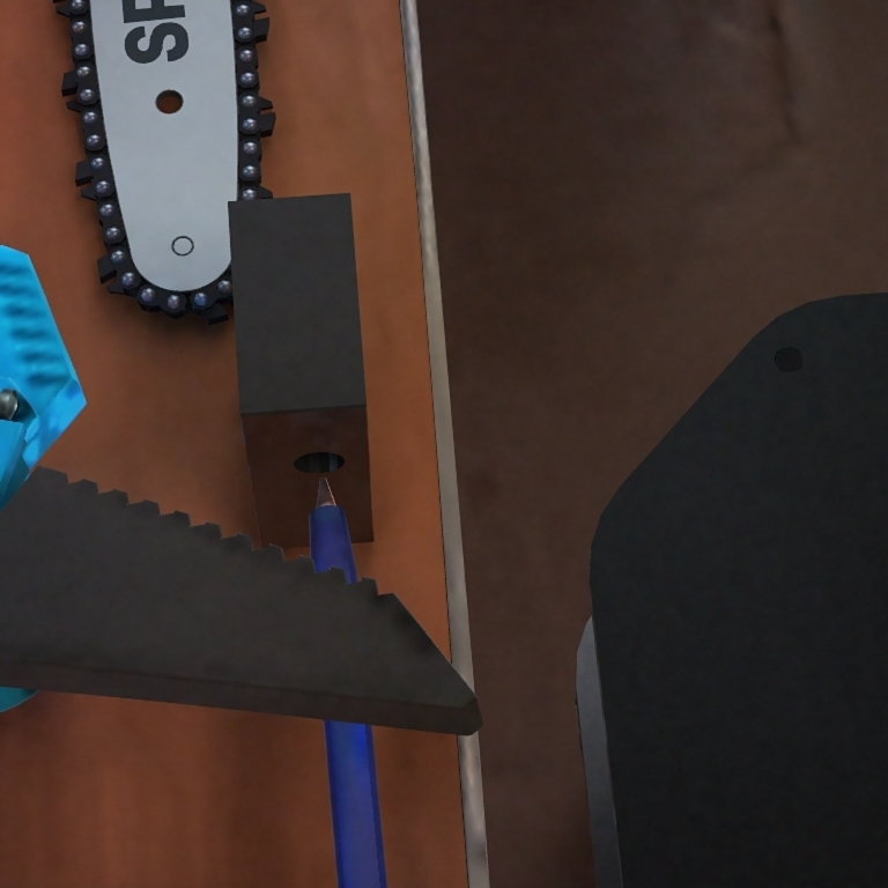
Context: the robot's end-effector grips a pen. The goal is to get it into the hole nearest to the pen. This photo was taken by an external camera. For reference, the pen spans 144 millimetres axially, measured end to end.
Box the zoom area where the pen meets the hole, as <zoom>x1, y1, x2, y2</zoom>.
<zoom>230, 390, 420, 580</zoom>
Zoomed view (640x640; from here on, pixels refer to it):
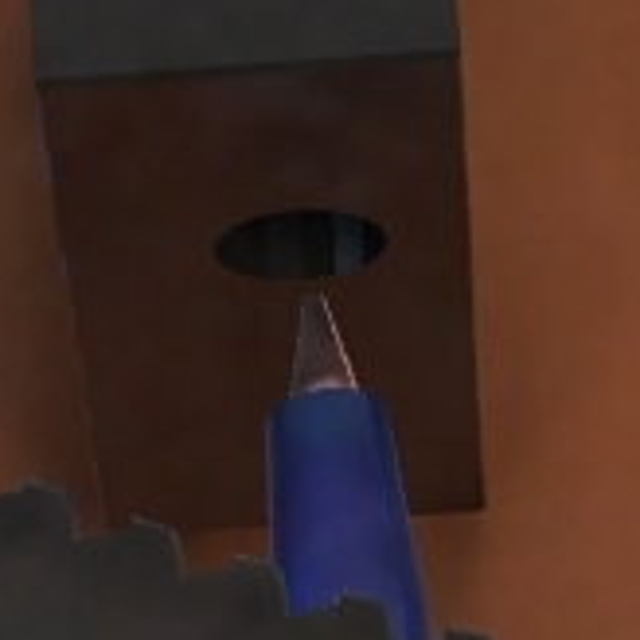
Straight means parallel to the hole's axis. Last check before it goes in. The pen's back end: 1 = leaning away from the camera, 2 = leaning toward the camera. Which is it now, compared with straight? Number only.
2
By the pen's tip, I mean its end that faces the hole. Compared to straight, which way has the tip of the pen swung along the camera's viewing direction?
Away from the camera
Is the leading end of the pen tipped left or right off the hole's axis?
Left
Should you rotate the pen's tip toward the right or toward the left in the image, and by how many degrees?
Toward the right, 2.9°
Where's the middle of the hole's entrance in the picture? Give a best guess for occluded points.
(300, 245)
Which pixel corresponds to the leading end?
(313, 298)
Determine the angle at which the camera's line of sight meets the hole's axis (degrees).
66.8°
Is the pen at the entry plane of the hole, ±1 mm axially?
No
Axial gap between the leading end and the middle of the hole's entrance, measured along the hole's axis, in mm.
3.5 mm
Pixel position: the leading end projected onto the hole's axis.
(304, 298)
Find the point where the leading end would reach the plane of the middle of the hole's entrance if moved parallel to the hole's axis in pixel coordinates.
(309, 244)
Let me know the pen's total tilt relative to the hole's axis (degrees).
5.7°
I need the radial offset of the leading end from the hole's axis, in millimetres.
0.5 mm
